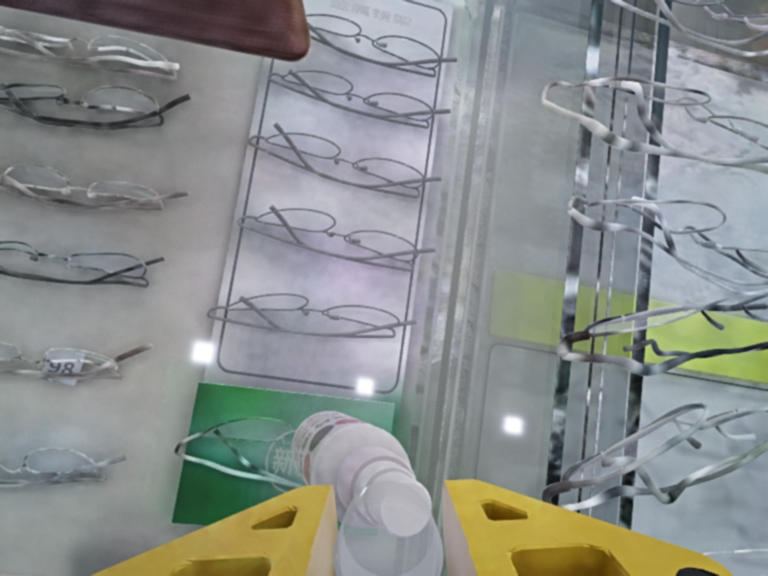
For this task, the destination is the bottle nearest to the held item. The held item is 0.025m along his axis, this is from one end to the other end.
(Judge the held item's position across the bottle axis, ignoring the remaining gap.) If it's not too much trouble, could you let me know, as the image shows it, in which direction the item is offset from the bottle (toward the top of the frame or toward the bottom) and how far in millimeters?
Toward the top of the frame, 2.0 mm

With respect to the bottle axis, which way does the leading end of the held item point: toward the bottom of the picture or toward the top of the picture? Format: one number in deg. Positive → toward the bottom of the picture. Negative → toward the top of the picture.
5

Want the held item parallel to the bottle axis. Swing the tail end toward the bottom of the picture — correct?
yes

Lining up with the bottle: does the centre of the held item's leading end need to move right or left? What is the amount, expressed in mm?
9.7 mm right
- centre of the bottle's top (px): (405, 509)
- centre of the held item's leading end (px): (388, 527)
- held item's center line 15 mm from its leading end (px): (388, 543)
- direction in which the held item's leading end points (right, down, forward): [0.01, 0.22, 0.98]
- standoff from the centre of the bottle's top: 23.5 mm
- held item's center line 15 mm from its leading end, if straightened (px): (411, 550)
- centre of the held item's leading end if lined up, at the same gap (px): (439, 536)
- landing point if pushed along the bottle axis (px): (362, 501)
